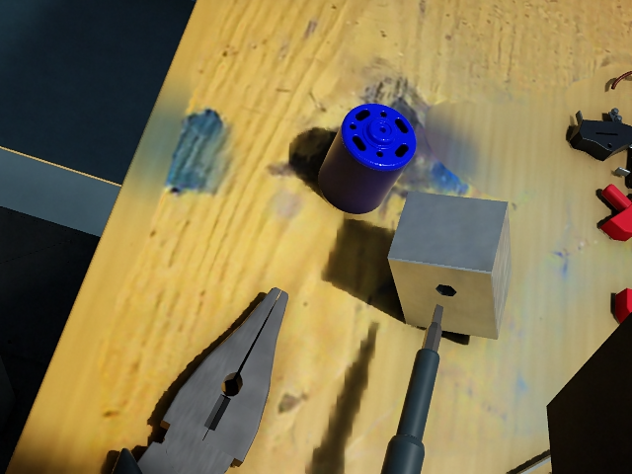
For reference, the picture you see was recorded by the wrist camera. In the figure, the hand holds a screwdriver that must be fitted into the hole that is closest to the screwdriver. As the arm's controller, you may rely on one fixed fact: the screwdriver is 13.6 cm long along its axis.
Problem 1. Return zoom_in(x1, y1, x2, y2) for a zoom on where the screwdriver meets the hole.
zoom_in(360, 230, 520, 390)
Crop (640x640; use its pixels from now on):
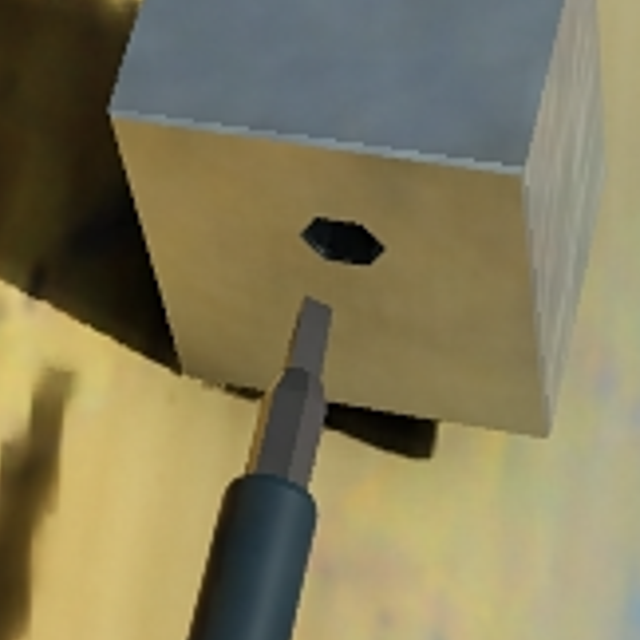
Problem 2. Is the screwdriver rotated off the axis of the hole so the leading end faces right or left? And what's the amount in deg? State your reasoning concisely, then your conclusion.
Leading end at (318, 302)
20 mm back along its center line: (265, 524)
If it were straight, that would be at (256, 532)
The difference has a component of 7.0 px right
At about 13.72 px/mm, that's 7.0 / 13.72 = 0.5 mm
Its rear end leans asin(0.5 / 20) = 1° that way, so its leading end points left
So: left, 1°
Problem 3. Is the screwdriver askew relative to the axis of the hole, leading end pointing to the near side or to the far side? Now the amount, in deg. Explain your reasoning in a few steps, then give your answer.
If it were straight, the screwdriver would be seen about 62° from end-on
It's seen about 57° from end-on
Its rear end leans 62 - 57 = 5° to the near side, so its leading end points to the far side
So: far side, 5°
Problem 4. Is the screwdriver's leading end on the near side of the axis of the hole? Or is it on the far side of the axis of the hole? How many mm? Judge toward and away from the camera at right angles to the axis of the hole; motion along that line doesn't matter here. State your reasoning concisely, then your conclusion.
Leading end at (318, 302), hole at (342, 242)
Gap along the axis ≈ 6.0 mm
Pushed straight in, it lands at (335, 237)
Its miss has a component of 2.6 px to the near side
Scale that way ≈ 6.25 px/mm
Offset = 2.6 / 6.25 = 0.4 mm
So: near side, 0.4 mm
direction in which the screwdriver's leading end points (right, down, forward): [0.29, -0.77, 0.57]
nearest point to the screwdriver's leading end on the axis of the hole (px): (325, 307)
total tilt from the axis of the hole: 5°
